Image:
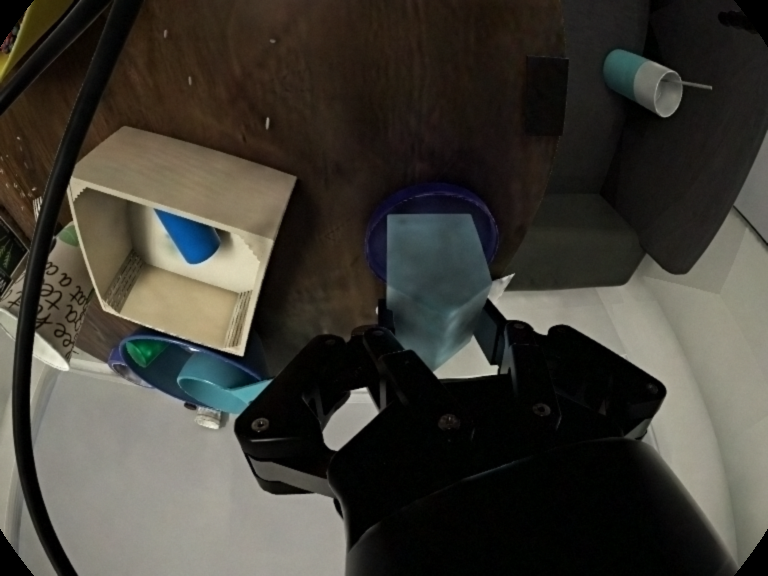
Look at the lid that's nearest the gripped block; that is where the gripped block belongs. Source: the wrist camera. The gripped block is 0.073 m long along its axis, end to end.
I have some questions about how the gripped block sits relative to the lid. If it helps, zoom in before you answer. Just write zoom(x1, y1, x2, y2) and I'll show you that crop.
zoom(230, 0, 610, 380)
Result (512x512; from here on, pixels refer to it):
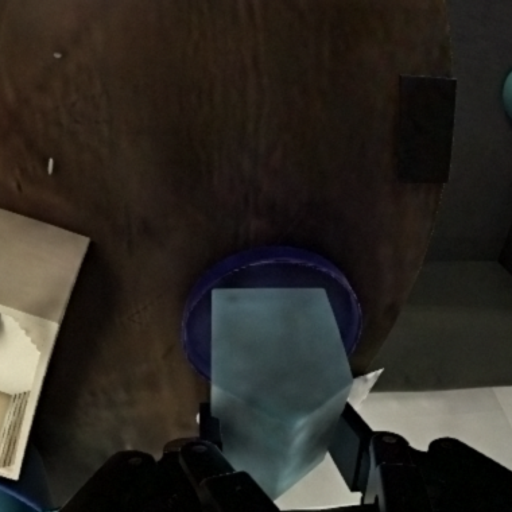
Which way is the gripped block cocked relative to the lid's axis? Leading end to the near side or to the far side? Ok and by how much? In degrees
0°
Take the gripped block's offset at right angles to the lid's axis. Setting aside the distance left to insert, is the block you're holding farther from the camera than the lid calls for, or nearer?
Nearer
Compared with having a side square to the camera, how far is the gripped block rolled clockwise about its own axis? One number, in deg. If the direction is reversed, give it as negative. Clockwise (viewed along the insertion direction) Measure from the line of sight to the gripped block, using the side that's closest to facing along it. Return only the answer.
+13
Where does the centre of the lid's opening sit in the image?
(273, 338)
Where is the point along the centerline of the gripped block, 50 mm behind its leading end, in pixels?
(279, 419)
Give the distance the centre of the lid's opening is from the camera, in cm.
21.6 cm
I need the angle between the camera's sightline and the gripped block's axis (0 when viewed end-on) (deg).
43°
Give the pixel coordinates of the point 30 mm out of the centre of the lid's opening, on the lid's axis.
(282, 382)
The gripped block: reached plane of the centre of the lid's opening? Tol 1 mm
No
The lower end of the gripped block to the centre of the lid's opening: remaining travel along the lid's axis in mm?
12.8 mm
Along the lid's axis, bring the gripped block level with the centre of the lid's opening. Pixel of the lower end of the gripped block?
(260, 313)
